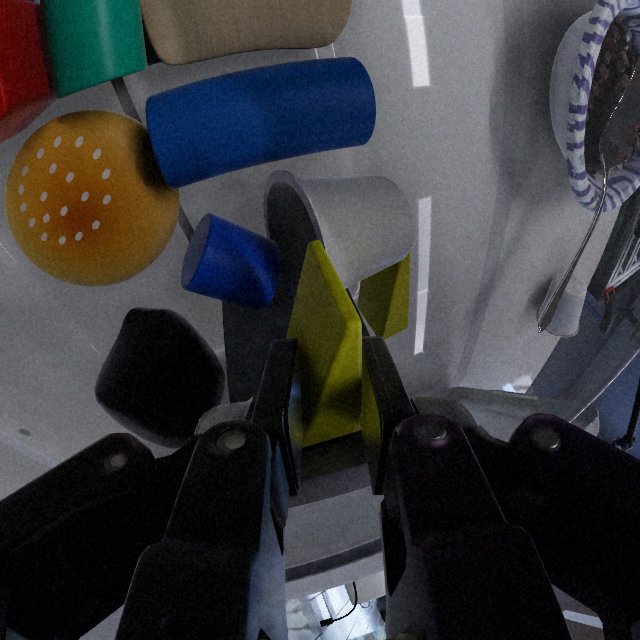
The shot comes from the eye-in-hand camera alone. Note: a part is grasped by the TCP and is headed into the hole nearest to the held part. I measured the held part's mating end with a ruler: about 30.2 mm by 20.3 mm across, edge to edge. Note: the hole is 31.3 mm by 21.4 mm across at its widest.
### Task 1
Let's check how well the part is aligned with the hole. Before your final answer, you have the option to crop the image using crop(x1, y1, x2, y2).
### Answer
crop(200, 250, 470, 520)
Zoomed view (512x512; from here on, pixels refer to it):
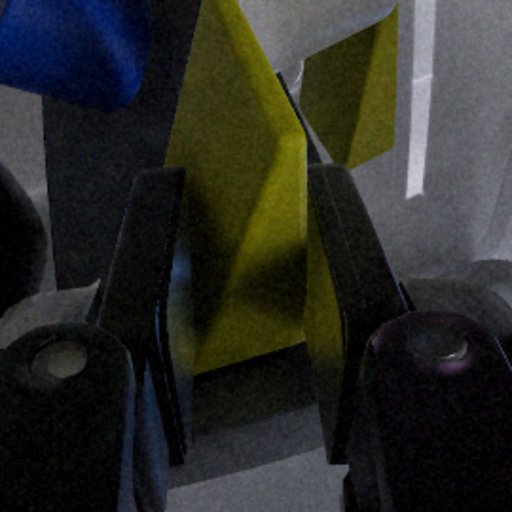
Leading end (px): [222, 281]
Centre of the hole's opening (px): [209, 290]
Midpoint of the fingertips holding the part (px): [237, 227]
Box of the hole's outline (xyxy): [133, 201, 299, 391]
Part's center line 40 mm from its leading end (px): [177, 113]
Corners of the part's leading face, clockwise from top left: [149, 228], [253, 197], [308, 342], [186, 379]
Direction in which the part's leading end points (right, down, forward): [0.13, 0.68, 0.73]
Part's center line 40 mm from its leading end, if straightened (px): [176, 121]
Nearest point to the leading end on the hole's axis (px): [208, 286]
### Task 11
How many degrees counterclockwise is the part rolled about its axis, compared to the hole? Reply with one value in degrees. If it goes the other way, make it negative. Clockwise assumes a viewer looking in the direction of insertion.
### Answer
+1
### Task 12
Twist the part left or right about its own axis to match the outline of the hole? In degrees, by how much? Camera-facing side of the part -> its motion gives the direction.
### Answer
Left, 1 degree
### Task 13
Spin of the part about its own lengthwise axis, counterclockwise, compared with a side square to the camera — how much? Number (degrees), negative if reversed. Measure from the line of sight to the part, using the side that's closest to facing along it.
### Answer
+2
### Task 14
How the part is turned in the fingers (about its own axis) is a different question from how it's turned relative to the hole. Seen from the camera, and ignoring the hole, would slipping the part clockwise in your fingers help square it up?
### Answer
Yes
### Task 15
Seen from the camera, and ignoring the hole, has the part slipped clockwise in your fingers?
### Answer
No
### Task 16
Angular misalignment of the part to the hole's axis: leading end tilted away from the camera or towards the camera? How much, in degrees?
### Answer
Towards, 2 degrees
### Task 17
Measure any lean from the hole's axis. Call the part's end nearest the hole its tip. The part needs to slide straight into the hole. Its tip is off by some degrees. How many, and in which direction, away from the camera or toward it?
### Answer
2 degrees, toward the camera.
